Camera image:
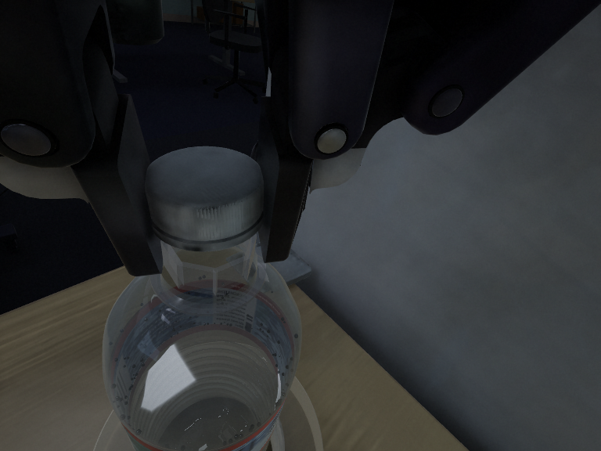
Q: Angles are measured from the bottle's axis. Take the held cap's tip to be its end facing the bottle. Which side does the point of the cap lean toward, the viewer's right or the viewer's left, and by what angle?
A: The viewer's right, 4°
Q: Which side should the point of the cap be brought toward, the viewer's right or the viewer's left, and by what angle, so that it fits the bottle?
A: The viewer's left, 4°
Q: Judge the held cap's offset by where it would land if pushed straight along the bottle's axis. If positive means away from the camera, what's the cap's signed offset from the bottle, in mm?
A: +5.4 mm
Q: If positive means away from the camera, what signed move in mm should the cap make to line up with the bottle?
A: -5.4 mm
